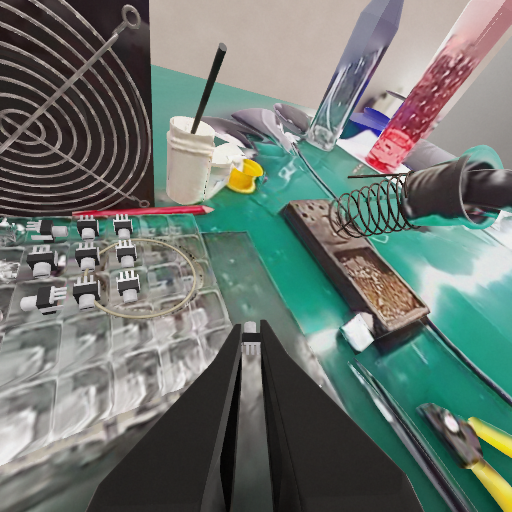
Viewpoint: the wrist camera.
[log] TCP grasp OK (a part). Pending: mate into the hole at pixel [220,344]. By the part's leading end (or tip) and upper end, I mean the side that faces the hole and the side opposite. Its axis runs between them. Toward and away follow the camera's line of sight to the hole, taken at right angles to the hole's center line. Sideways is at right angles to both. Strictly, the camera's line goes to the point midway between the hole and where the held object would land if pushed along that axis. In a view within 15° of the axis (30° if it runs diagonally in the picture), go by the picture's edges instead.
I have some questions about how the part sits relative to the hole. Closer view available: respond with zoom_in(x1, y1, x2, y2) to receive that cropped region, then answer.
zoom_in(180, 290, 320, 430)
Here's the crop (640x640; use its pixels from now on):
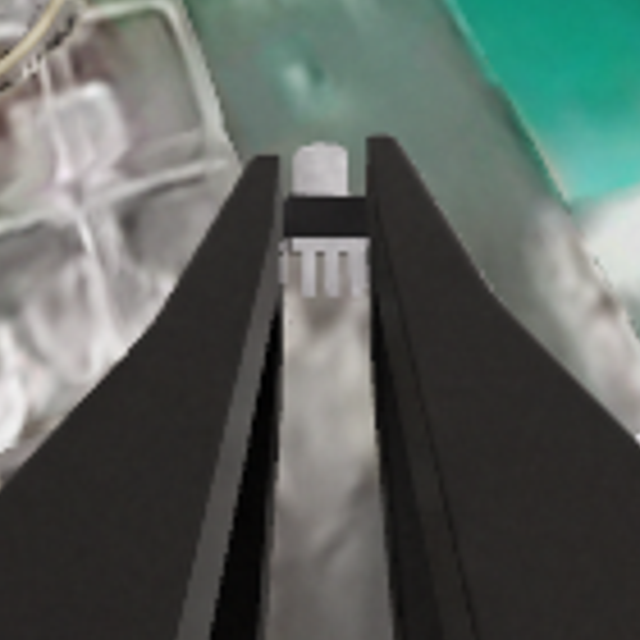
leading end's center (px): (313, 233)
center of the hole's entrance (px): (183, 248)
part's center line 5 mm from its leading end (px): (322, 224)
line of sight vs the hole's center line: 22 degrees
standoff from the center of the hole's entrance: 3.8 mm
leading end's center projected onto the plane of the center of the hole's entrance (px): (304, 245)
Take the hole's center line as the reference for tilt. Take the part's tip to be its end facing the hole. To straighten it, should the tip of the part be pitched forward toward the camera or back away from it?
The tip should be pitched forward toward the camera.
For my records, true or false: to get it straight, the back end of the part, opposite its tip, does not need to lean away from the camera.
False
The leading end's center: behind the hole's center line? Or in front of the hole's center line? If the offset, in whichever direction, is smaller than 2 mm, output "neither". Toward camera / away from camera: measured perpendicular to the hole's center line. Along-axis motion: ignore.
behind
